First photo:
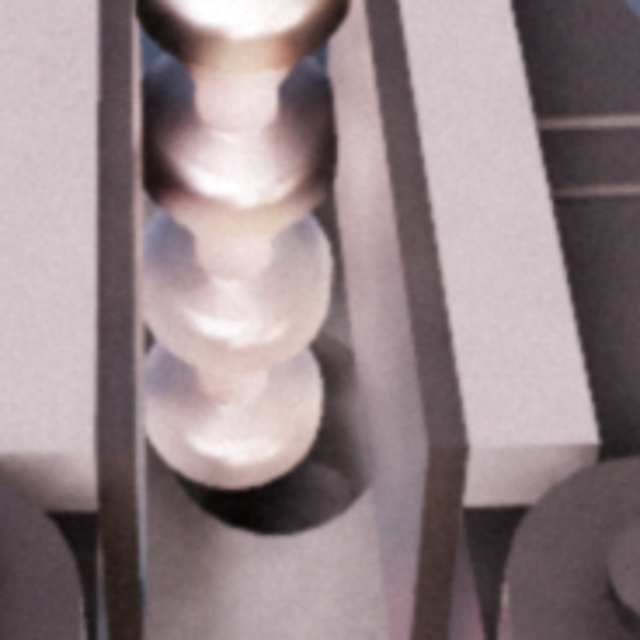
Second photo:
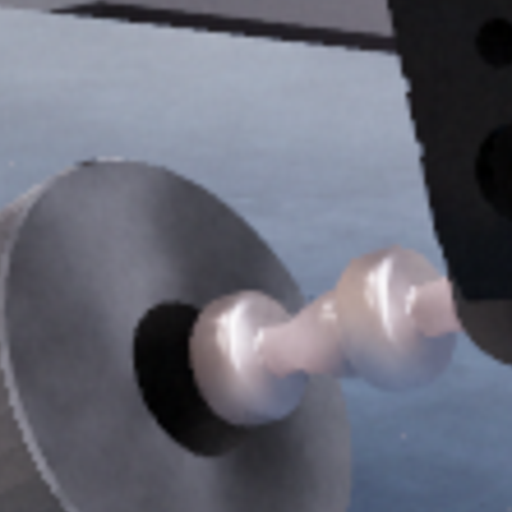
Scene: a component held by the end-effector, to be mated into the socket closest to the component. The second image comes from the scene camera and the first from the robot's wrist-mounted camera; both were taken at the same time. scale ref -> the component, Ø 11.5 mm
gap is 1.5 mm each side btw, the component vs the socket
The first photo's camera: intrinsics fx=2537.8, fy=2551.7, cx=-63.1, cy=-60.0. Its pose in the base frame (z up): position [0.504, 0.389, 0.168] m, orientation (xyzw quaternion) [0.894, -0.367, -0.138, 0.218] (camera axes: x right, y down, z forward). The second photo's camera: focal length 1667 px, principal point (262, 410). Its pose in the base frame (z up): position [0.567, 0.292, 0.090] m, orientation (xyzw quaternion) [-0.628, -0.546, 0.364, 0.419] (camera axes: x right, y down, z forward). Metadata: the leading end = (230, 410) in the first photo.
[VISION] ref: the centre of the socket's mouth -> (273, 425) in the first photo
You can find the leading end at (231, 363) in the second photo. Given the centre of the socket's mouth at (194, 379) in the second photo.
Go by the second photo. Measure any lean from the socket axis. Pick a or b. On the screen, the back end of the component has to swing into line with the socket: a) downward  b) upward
b
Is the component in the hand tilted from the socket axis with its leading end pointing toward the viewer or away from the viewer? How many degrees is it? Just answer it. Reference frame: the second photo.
3° away
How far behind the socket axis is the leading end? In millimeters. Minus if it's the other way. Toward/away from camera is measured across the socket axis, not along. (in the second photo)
2.7
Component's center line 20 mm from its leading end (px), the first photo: (233, 257)
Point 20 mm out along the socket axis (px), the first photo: (263, 321)
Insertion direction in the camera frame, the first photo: [0.14, 0.47, 0.87]
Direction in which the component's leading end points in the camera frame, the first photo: [0.08, 0.59, 0.80]
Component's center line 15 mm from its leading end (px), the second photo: (366, 327)
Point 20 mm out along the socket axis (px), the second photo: (369, 292)
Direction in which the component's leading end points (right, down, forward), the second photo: [-0.75, 0.18, 0.64]
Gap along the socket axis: 2.3 mm
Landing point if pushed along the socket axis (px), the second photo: (212, 372)
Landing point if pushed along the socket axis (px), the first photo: (232, 421)
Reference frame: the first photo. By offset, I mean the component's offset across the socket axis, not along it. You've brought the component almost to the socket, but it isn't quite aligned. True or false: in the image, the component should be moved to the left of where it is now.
False
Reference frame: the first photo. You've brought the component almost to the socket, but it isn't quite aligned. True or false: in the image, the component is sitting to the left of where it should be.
True
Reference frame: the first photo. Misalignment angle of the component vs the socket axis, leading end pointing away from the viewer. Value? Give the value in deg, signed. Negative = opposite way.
-8
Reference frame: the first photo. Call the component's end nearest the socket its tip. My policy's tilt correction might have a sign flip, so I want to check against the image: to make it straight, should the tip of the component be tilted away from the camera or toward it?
The tip should be tilted away from the camera.
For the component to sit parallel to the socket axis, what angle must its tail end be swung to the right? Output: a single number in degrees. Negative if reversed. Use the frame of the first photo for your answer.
-4
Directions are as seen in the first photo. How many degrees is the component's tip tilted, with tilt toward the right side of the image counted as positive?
-4°
